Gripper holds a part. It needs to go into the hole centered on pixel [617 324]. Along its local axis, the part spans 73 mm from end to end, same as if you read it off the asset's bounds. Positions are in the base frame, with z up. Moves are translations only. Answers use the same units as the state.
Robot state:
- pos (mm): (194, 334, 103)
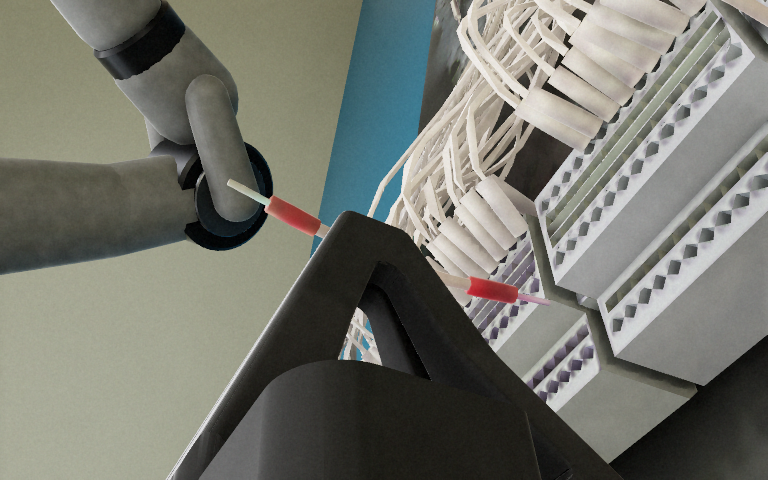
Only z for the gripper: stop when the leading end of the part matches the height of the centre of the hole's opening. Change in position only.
(0, 0, -22)

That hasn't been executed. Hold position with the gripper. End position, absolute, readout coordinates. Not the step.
(194, 334, 103)
